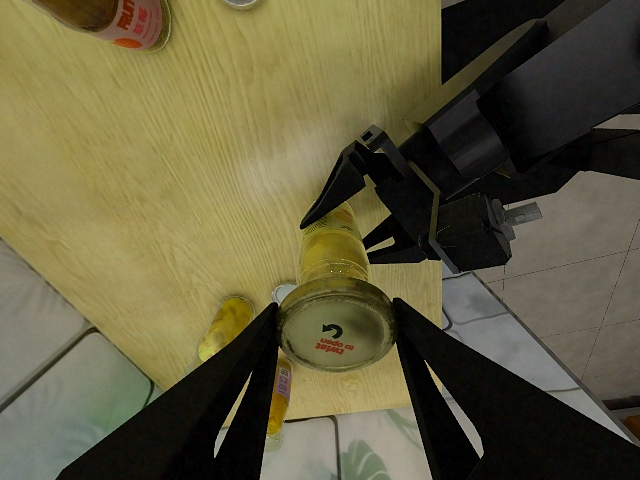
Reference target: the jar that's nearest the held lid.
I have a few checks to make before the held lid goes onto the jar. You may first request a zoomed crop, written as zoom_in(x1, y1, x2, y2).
zoom_in(210, 180, 480, 450)
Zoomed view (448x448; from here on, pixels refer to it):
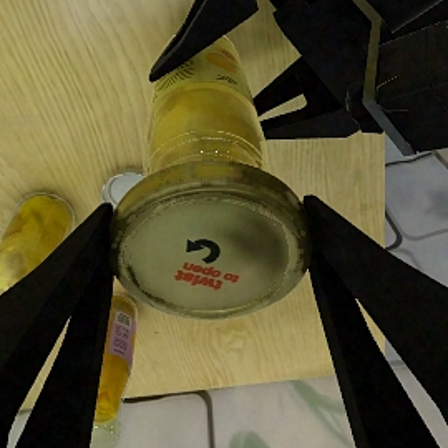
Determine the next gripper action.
Move the held lid 17.8 mm farther from the camera. Then push it straight on.
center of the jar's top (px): [207, 203]
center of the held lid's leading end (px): [208, 236]
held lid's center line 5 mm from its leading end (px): [209, 251]
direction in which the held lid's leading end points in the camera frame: [0.01, -0.48, 0.88]
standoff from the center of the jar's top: 31.6 mm
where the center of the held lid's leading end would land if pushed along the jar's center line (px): [204, 166]
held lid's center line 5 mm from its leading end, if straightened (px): [209, 251]
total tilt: 0°
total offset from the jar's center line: 17.8 mm
